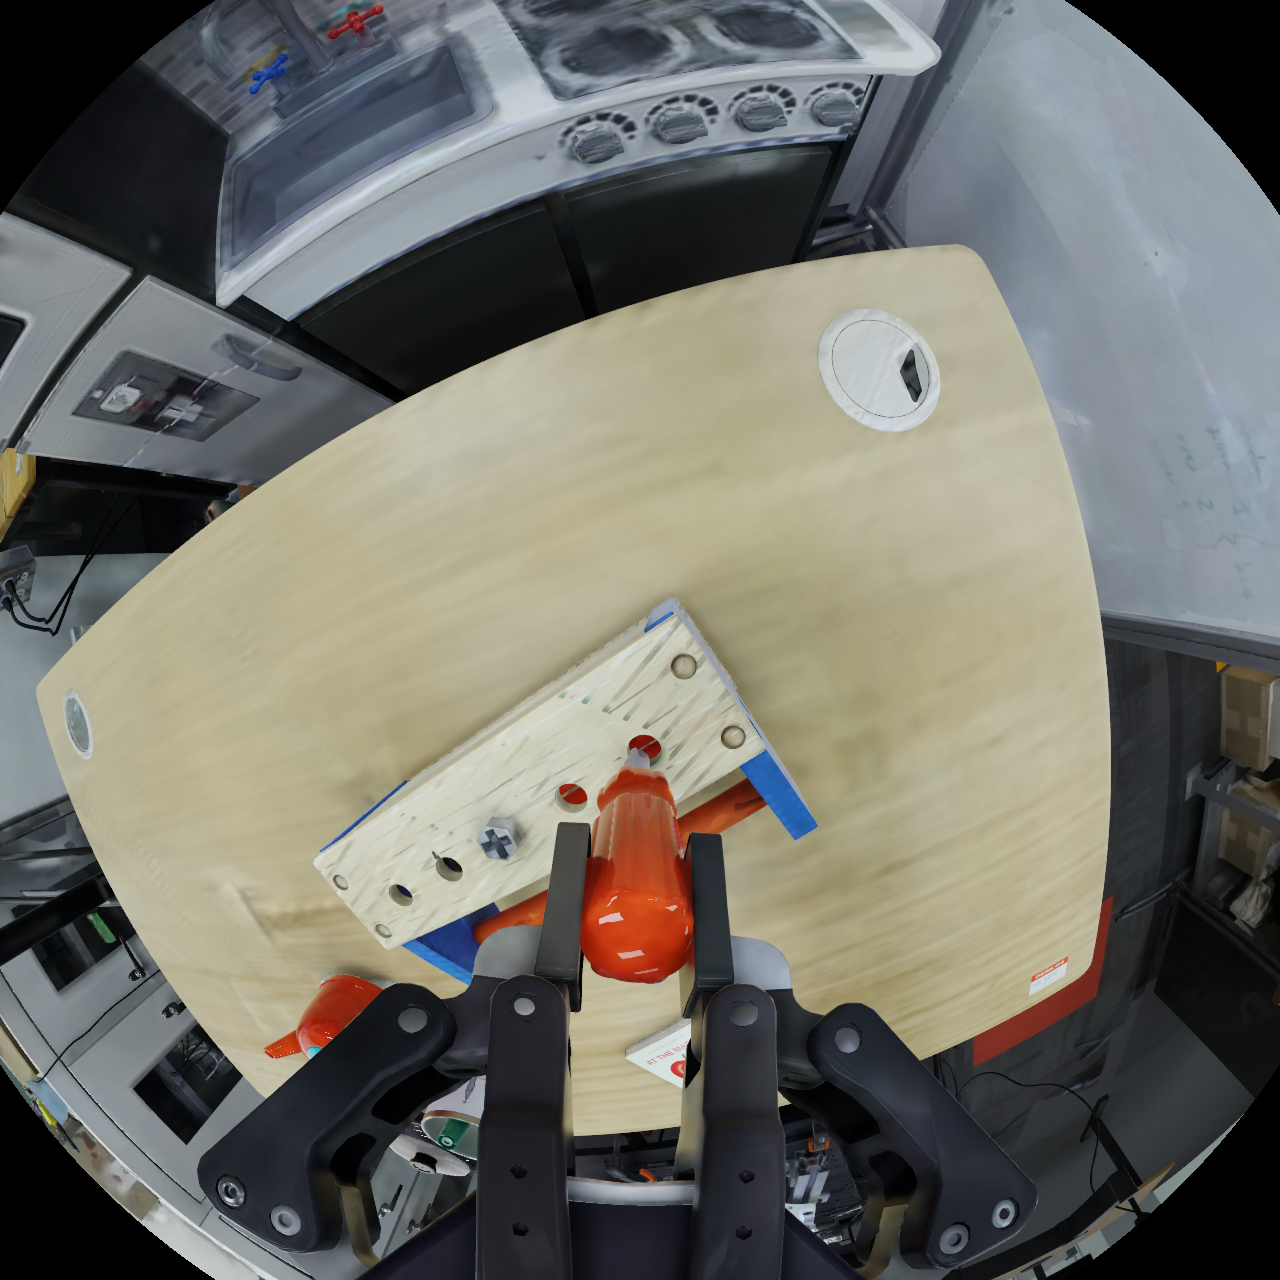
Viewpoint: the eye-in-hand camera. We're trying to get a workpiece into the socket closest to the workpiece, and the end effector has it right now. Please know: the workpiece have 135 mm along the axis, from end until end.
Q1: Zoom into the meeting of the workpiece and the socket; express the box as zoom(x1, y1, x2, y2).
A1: zoom(600, 710, 700, 810)
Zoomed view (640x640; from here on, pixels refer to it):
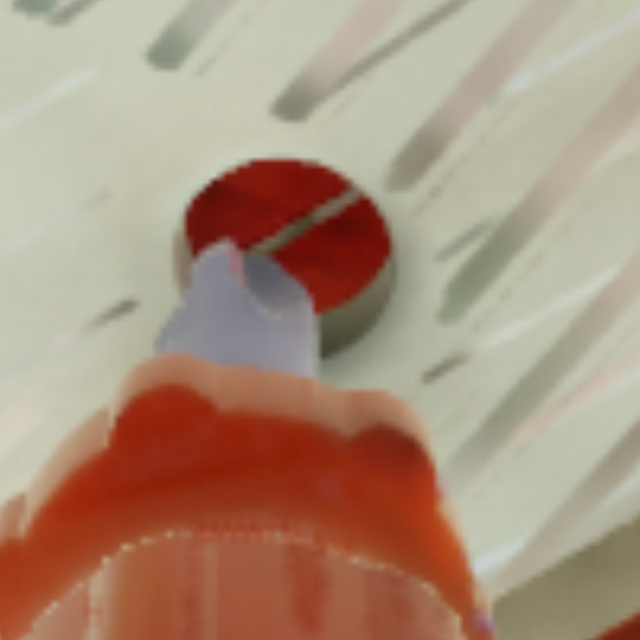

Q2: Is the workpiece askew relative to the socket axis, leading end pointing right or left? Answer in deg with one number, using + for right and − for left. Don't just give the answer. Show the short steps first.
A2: Leading end at [234, 275]
50 mm back along its center line: [240, 540]
If it were straight, that would be at [175, 600]
The difference has a component of 54.6 px right
At about 19.09 px/mm, that's 54.6 / 19.09 = 2.9 mm
Its tail end leans asin(2.9 / 50) = 3° that way, so its leading end points left
Answer: -3

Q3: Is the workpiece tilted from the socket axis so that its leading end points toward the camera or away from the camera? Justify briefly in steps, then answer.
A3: If it were straight, the workpiece would be seen about 21° from end-on
It's seen about 16° from end-on
Its tail end leans 21 - 16 = 5° toward the camera, so its leading end points away from the camera
Answer: away

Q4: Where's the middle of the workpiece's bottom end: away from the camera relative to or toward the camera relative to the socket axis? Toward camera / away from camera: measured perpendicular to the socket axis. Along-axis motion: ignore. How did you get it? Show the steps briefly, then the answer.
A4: Leading end at [234, 275], socket at [282, 262]
Gap along the axis ≈ 1.7 mm
Pushed straight in, it lands at [236, 266]
Its miss has a component of 11.1 px away from the camera
Scale that way ≈ 13.91 px/mm
Offset = 11.1 / 13.91 = 0.8 mm
Answer: away

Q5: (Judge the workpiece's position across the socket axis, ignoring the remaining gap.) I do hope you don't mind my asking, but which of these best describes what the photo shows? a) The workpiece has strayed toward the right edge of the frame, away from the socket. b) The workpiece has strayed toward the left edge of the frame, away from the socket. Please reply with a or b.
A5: b
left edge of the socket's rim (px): [173, 245]
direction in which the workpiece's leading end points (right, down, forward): [-0.01, -0.07, 1.00]
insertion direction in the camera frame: [0.06, -0.14, 0.99]
